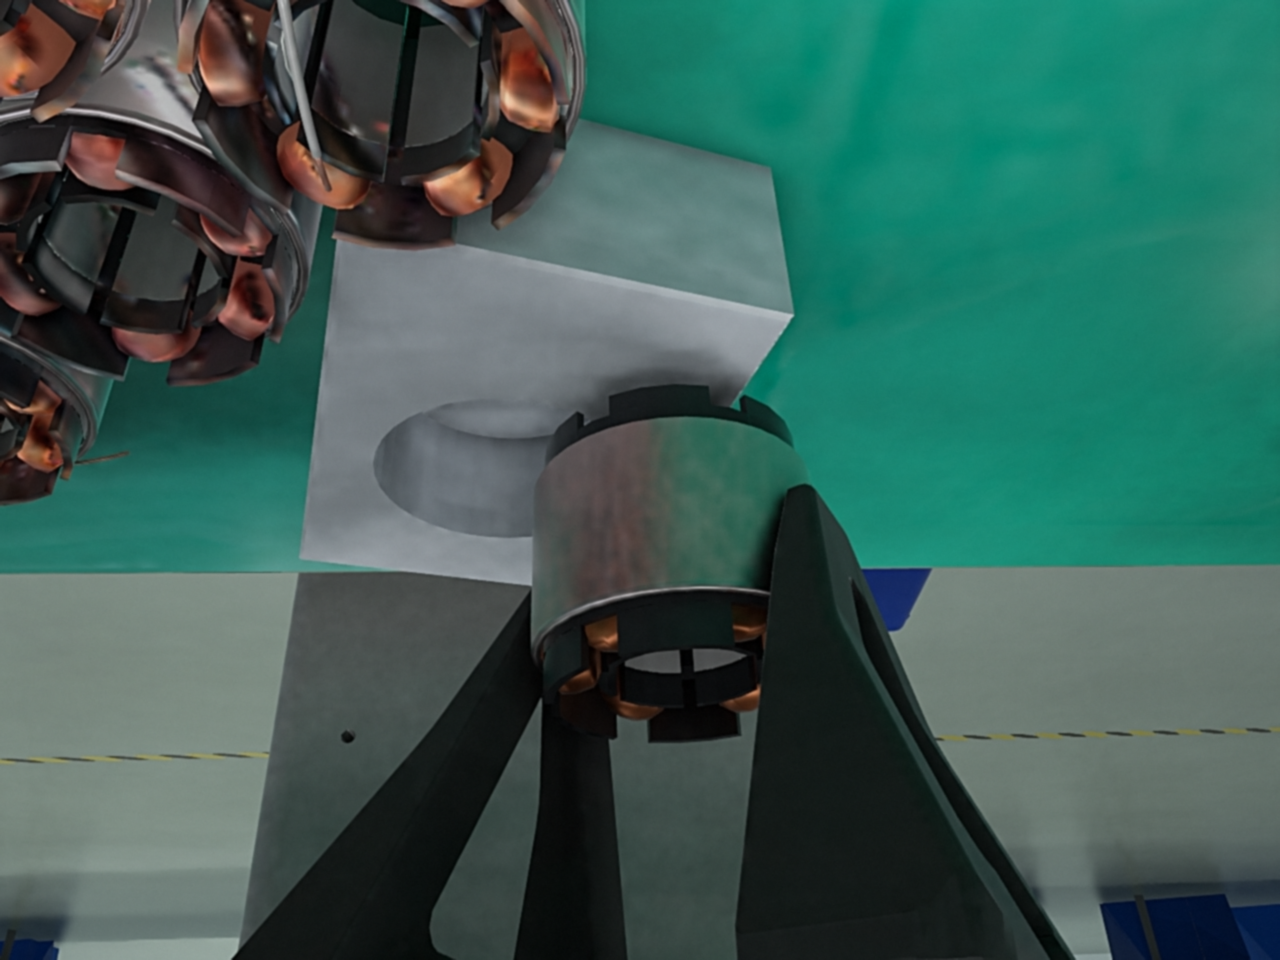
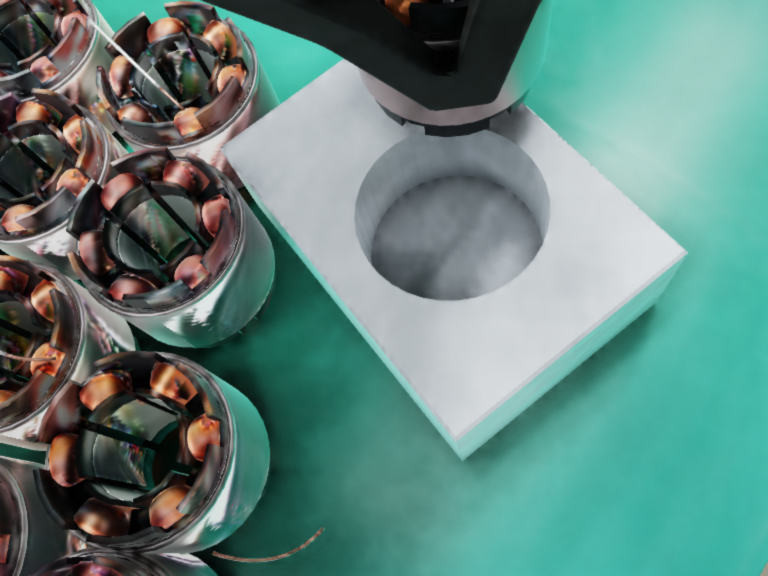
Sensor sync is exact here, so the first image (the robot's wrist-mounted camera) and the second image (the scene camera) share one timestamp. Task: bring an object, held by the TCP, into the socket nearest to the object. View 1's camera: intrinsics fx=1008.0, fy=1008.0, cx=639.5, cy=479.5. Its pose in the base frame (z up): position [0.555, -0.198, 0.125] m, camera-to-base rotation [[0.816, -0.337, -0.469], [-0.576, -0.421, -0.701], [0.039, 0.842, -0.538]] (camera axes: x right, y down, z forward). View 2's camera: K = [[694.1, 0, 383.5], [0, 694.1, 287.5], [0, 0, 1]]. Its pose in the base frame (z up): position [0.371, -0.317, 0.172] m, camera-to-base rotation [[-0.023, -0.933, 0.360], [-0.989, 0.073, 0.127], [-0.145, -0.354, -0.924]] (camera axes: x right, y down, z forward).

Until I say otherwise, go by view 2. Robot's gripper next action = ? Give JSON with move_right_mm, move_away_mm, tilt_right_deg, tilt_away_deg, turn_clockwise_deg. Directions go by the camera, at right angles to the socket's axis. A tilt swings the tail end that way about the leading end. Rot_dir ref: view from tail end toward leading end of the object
{"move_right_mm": -3.6, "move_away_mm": -34.1, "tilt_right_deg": -1, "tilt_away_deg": 0, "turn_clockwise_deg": 0}
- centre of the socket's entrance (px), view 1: (503, 475)
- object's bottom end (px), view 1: (669, 459)
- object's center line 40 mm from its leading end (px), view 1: (686, 693)
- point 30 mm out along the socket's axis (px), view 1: (497, 626)
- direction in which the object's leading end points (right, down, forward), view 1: [-0.05, -0.85, 0.53]
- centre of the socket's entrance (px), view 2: (450, 208)
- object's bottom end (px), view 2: (451, 65)
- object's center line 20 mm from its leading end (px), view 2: (447, 5)
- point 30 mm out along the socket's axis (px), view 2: (441, 139)
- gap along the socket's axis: 9.3 mm
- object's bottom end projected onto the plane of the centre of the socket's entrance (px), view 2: (453, 88)
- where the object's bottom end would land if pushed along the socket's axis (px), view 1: (666, 413)
